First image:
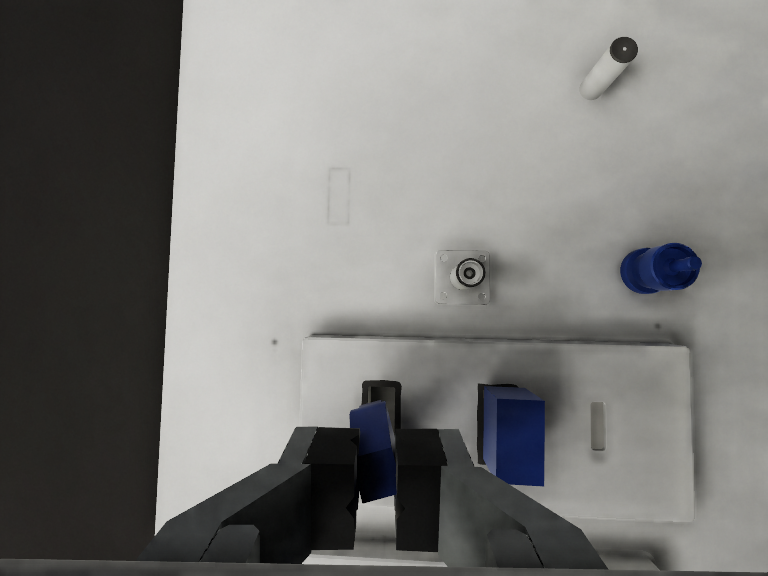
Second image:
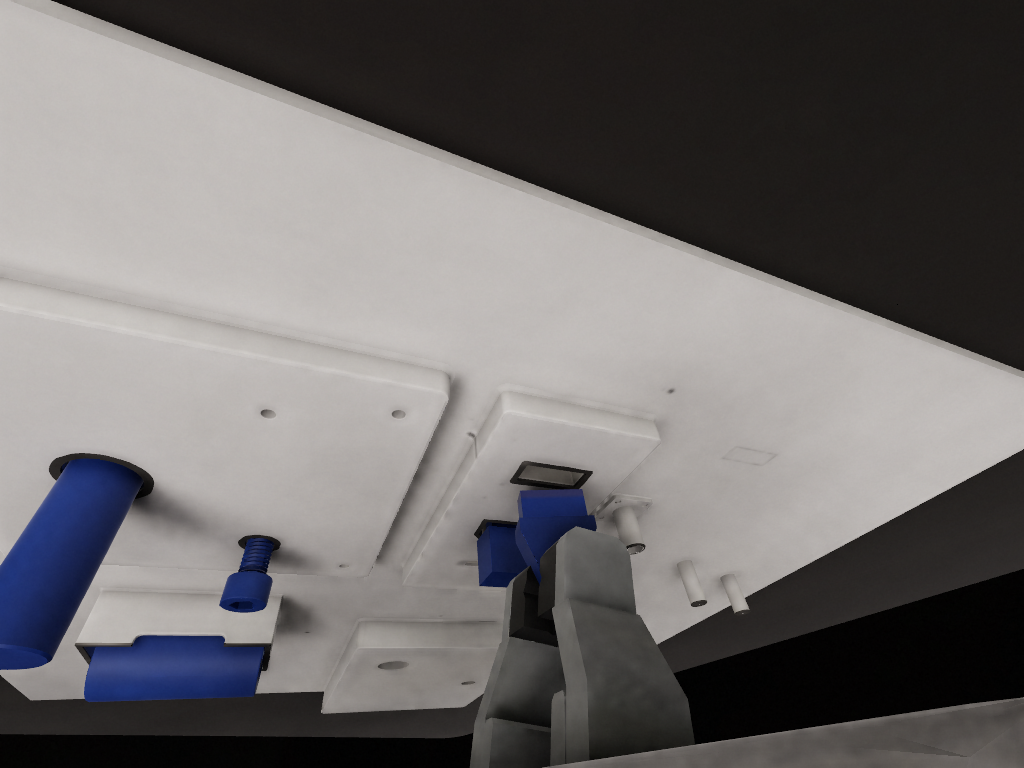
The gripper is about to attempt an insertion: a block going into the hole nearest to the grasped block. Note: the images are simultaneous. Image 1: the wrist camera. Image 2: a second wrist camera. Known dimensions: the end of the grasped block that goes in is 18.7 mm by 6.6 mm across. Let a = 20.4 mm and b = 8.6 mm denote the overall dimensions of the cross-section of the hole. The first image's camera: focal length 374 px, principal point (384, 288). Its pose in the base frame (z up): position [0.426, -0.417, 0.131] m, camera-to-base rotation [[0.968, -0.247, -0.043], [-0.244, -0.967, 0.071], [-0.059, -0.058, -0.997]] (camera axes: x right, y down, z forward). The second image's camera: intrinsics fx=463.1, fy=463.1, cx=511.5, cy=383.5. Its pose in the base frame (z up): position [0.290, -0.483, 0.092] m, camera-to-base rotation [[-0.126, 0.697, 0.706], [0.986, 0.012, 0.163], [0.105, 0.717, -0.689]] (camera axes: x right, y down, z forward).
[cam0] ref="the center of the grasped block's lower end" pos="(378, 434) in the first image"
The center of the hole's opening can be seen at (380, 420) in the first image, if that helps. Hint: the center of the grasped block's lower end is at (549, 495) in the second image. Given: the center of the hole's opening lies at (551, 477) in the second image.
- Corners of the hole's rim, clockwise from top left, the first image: (367, 386), (395, 387), (394, 455), (366, 454)
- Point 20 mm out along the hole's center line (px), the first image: (375, 443)
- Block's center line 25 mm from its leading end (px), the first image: (377, 471)
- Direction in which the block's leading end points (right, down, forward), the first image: [0.00, 0.07, 1.00]
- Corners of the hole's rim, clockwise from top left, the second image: (527, 464), (587, 473), (574, 488), (516, 480)
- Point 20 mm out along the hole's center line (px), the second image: (563, 538)
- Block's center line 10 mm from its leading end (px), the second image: (554, 527)
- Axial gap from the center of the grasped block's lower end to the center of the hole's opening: 6.7 mm
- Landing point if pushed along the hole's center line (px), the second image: (546, 475)
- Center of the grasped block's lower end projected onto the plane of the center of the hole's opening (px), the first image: (380, 427)

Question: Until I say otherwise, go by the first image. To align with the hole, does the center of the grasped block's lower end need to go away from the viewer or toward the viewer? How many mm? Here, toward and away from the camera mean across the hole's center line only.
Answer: Toward, 2.1 mm

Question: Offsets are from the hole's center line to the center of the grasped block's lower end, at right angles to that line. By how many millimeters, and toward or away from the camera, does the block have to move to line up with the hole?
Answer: 2.1 mm toward the camera.

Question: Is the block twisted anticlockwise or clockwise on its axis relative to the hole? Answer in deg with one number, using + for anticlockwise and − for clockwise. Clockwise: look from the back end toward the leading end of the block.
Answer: 16

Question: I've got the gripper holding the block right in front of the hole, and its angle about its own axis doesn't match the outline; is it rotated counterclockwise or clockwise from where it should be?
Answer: It's rotated 16° counterclockwise from where it should be.

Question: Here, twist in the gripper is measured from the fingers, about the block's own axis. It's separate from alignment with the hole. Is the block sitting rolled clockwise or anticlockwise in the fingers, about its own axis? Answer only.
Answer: Anticlockwise

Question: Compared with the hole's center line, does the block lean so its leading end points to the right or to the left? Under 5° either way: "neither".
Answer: neither

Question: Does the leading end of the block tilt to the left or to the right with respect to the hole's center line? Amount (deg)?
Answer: Left, 3°

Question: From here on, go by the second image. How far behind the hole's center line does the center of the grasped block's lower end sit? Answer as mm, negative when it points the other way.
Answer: -1.2

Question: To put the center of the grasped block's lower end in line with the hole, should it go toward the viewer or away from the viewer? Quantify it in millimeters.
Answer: Away, 1.2 mm
